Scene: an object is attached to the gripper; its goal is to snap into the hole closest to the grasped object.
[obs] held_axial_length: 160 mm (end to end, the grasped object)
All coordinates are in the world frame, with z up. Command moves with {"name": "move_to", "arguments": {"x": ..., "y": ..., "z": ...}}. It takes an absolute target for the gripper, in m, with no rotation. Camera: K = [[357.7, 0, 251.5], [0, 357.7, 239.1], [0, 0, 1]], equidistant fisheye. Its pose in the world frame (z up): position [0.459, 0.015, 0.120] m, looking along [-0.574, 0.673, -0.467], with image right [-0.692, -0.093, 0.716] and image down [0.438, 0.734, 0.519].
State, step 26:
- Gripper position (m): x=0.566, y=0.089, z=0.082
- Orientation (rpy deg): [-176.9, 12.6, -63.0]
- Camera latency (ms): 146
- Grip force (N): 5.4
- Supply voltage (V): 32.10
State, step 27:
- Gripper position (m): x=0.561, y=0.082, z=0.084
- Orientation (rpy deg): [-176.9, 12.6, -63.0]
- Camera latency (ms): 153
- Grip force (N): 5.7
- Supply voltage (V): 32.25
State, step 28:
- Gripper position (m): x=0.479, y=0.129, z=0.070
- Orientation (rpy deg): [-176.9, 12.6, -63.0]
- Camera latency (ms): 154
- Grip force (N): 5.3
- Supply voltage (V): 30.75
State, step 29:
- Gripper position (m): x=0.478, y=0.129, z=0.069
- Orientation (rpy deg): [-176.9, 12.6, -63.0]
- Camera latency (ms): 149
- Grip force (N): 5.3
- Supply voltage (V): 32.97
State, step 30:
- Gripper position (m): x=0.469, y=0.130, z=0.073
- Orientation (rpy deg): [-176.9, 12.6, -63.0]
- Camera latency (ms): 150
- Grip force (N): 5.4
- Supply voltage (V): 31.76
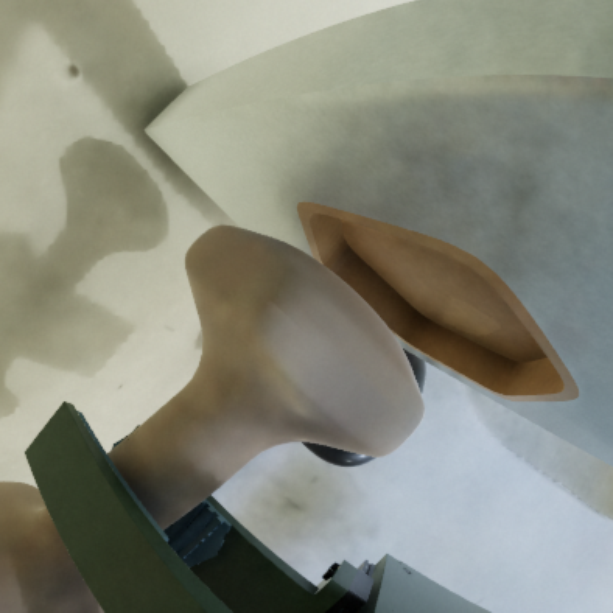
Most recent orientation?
[-176.9, 12.6, -63.0]
